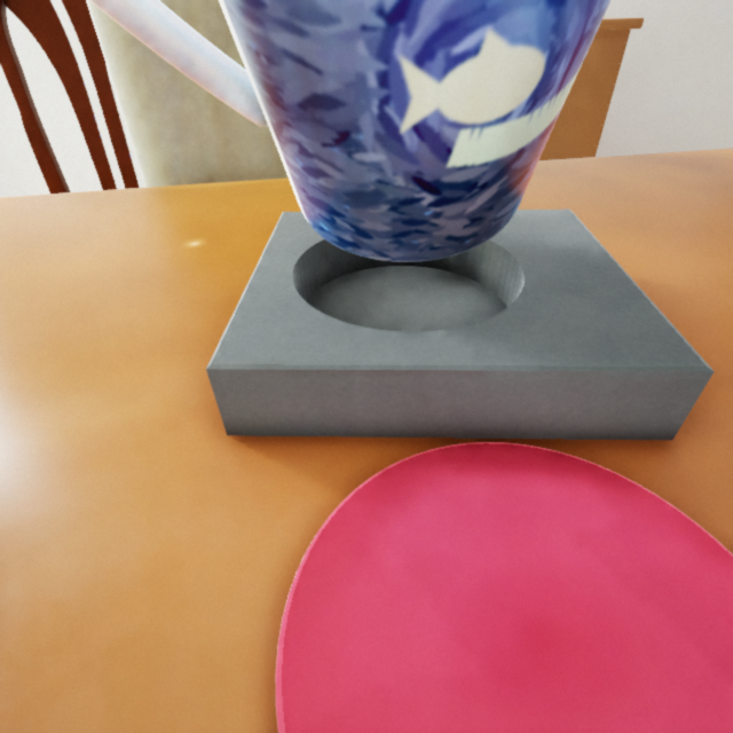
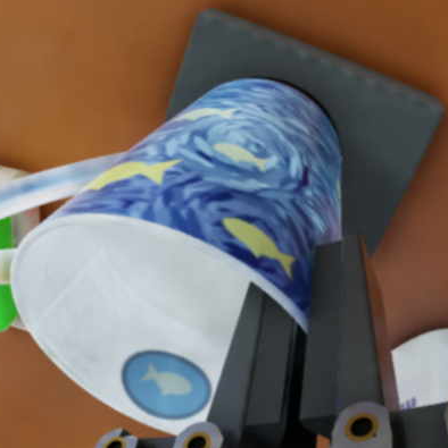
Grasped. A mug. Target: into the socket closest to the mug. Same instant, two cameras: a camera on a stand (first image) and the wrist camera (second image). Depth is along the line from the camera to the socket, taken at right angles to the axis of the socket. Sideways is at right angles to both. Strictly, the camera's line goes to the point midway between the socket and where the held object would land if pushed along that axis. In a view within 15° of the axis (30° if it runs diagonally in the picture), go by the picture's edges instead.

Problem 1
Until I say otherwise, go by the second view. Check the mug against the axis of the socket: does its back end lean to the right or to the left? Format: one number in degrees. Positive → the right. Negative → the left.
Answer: 0
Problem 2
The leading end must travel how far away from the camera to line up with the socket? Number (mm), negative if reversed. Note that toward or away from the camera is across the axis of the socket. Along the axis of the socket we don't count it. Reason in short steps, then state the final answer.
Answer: The second view: leading end at [263, 147], socket at [262, 153]
The first view: leading end at [407, 195], socket at [406, 267]
Let g be the gap along the axis, d the offset away from the second view's camera, and s the offset to the right in the second view
s ≈ -0.9 mm
In the second view it looks -2.6 mm out along the axis: 0.37 g + 0.93 d = -2.6
In the first view it looks 21.3 mm out along the axis: 0.89 g - 0.45 d - 0.02 s = 21.3
Solving: g = 18.7 mm, d = -10.2 mm
Answer: +10.2
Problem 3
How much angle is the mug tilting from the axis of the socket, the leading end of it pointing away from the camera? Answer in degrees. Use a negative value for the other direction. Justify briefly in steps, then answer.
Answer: If it were straight, the mug would be seen about 21° from end-on
It's seen about 36° from end-on
Its back end leans 36 - 21 = 15° further from the camera, so its leading end points nearer to the camera
Answer: -15
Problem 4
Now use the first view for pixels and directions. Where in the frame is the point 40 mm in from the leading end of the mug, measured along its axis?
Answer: [410, 39]
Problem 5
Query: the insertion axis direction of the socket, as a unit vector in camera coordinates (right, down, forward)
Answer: [0.02, 0.78, 0.63]
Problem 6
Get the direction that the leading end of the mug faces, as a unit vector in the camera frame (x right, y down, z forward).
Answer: [0.05, 0.59, 0.80]
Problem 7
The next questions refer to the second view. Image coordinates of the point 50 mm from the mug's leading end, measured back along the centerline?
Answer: [225, 223]
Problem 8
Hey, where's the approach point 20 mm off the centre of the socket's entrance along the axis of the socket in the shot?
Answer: [254, 169]
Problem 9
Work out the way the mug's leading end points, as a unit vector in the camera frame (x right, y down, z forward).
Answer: [0.23, -0.57, 0.79]
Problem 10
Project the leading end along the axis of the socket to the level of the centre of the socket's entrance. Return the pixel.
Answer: [270, 133]
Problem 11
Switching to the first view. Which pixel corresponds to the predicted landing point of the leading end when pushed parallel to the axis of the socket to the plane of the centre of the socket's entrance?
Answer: [405, 252]
